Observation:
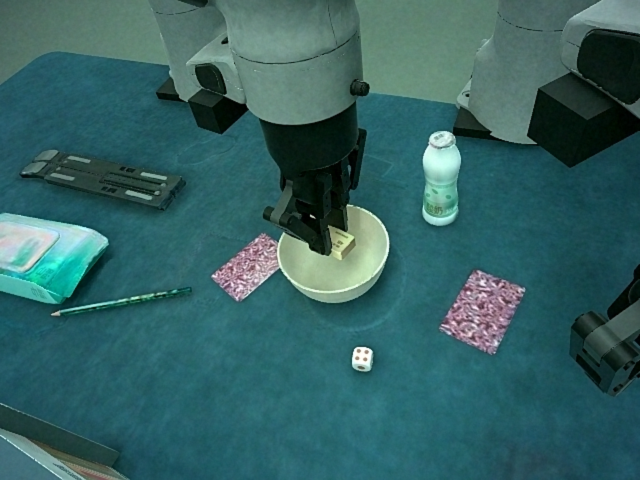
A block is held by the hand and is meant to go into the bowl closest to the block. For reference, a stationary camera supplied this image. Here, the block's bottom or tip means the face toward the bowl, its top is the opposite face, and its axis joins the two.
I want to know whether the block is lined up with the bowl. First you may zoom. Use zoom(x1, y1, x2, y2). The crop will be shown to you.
zoom(240, 170, 420, 350)
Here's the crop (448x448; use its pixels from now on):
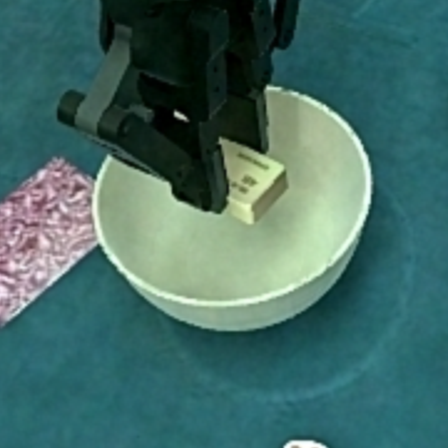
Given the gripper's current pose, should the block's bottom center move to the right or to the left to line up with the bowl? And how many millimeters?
1 mm left
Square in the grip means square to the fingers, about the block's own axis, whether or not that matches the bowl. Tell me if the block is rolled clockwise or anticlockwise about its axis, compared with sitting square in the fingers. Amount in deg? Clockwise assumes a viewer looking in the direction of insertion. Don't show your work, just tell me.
7 degrees clockwise
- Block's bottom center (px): (230, 185)
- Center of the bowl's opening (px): (229, 186)
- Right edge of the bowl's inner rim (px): (361, 158)
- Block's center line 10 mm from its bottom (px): (227, 170)
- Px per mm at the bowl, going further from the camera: 1.9
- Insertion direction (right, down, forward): [0.15, 0.63, 0.76]
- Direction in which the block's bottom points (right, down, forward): [0.16, 0.64, 0.75]
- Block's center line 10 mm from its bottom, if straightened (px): (227, 170)
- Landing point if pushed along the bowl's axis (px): (231, 189)
